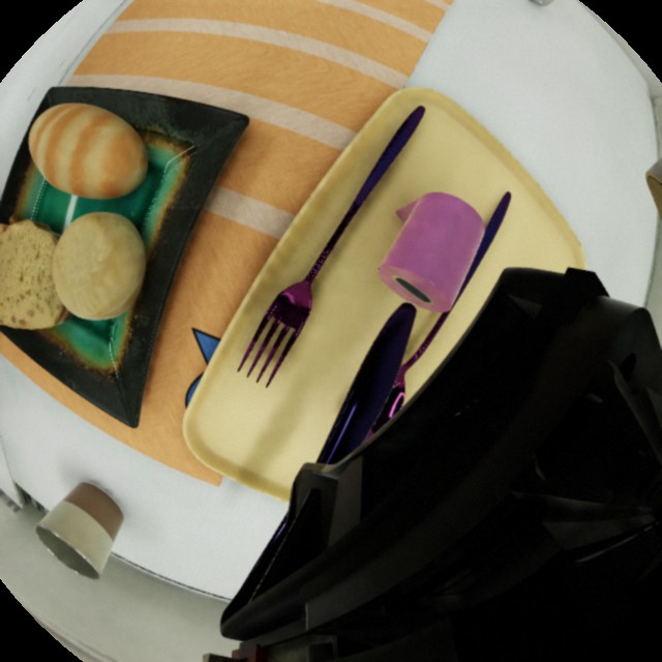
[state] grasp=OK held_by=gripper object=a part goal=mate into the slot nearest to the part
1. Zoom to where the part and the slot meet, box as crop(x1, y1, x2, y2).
crop(310, 230, 480, 400)
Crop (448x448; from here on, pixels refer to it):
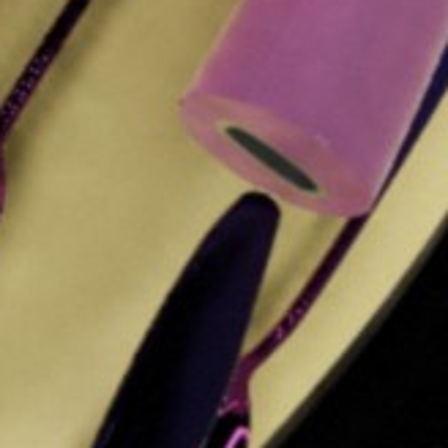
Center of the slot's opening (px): (272, 159)
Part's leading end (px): (266, 194)
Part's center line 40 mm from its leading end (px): (165, 409)
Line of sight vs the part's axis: 74°
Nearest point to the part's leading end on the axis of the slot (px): (258, 185)
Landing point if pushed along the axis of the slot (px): (279, 169)

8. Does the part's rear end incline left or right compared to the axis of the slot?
Right

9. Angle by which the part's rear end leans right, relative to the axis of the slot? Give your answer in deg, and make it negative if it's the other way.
5

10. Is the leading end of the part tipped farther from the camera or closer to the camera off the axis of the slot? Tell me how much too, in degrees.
Closer, 2°
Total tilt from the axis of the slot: 5°
